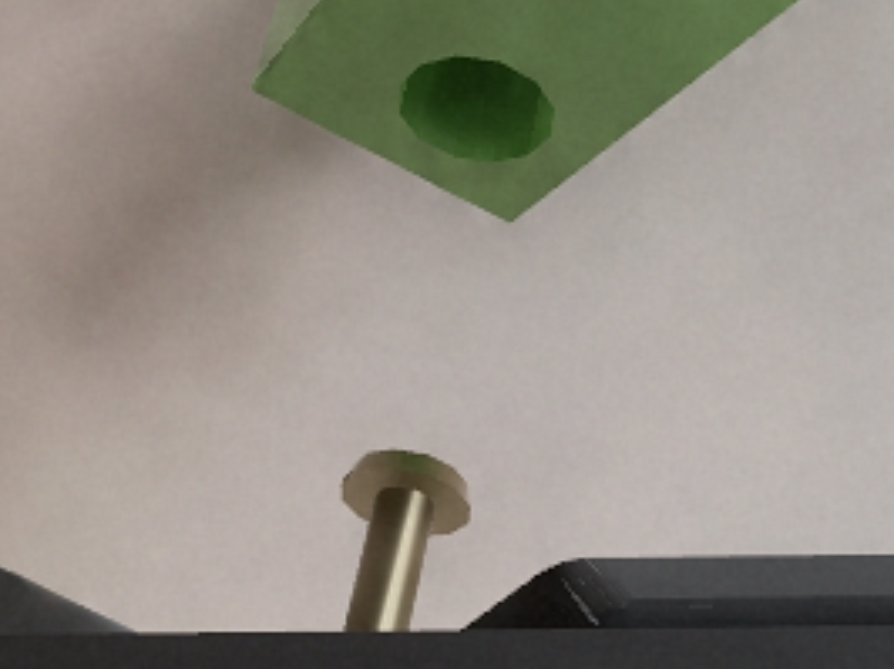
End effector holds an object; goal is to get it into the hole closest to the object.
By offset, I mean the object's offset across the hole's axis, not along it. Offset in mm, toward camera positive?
-4.8 mm
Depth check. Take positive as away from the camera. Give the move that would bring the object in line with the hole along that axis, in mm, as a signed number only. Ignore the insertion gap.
-4.8
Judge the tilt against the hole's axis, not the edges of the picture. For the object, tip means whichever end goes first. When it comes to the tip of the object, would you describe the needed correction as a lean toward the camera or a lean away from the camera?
Toward
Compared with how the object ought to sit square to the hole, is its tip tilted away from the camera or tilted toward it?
Away from the camera
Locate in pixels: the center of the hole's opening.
(475, 111)
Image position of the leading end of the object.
(412, 470)
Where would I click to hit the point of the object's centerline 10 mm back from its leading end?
(386, 583)
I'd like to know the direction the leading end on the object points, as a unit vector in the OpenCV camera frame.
[0.22, -0.84, 0.50]
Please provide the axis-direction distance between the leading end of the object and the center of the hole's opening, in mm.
31.5 mm
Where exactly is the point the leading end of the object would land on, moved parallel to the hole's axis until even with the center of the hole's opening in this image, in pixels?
(483, 149)
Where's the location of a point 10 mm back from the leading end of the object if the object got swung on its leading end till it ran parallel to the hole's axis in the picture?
(386, 588)
